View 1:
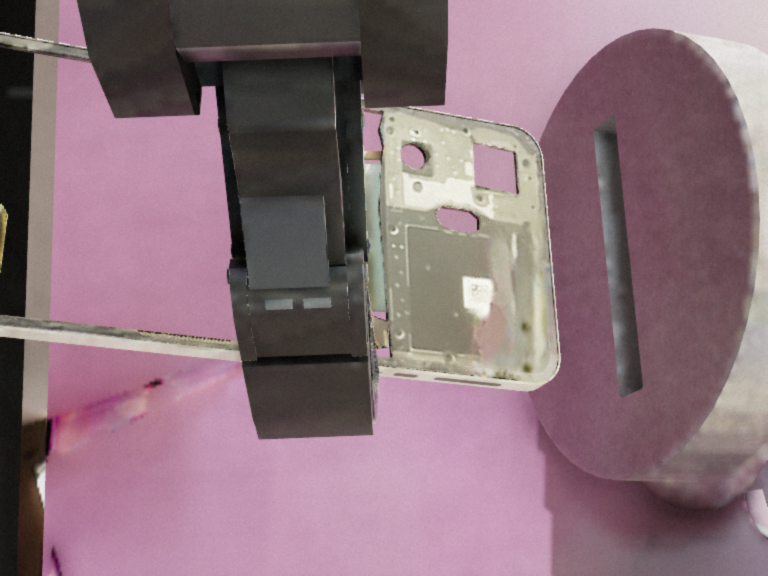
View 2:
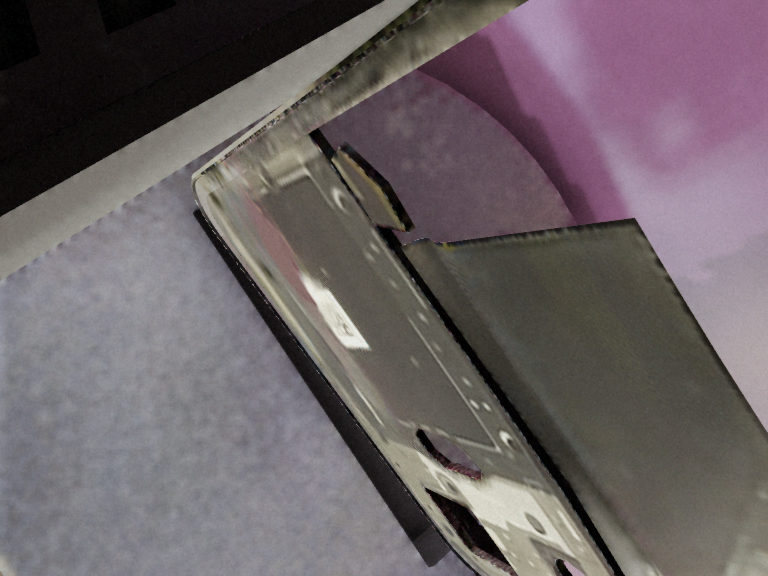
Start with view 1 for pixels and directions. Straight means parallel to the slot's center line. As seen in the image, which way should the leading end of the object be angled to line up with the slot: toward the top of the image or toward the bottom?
top
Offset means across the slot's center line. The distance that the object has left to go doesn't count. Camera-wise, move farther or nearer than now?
Farther
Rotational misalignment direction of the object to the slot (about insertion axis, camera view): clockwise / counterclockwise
counterclockwise
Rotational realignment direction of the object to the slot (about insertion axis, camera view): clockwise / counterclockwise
clockwise
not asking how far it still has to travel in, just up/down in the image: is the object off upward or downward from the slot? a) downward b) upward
a
